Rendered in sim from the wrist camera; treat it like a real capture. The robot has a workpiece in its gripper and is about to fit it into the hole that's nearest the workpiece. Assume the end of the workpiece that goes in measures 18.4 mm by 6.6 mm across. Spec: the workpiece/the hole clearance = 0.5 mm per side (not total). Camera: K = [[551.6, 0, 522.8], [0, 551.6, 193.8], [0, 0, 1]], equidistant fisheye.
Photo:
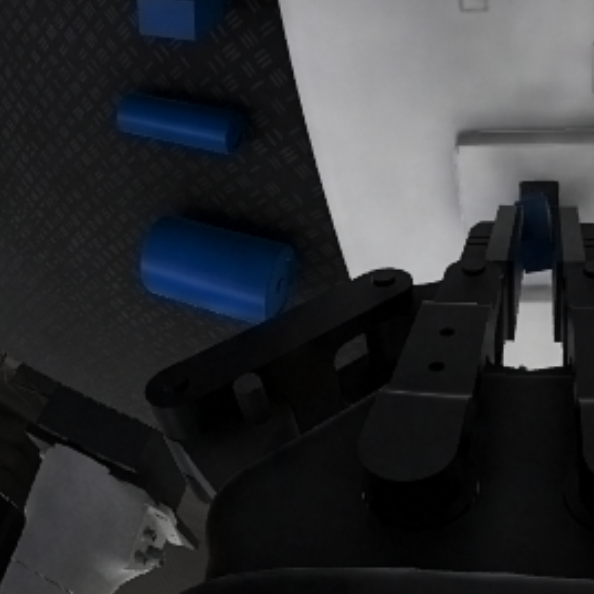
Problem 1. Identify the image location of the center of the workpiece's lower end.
(538, 219)
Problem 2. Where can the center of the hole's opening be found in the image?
(540, 213)
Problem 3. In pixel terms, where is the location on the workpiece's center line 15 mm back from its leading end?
(537, 238)
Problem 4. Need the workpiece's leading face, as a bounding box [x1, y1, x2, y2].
[521, 190, 554, 247]
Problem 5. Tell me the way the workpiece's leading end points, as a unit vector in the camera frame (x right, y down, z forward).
[0.04, -0.33, 0.94]
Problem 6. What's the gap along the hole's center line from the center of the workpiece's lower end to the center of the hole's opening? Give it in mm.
3.2 mm
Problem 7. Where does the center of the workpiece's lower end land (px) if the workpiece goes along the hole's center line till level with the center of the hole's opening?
(538, 213)
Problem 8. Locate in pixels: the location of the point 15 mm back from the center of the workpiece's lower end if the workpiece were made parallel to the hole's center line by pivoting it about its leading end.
(537, 250)
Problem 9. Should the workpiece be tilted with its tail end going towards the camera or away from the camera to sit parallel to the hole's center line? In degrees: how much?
15.1° away
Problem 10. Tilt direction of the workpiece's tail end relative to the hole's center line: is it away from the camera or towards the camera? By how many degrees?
15.1° towards
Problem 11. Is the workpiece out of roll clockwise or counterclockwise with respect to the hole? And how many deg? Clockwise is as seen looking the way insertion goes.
11.3° counterclockwise
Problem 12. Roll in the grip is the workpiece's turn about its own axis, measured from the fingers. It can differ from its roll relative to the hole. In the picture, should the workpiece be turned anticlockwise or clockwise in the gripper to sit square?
clockwise
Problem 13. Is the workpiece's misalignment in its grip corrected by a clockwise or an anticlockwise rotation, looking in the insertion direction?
Clockwise
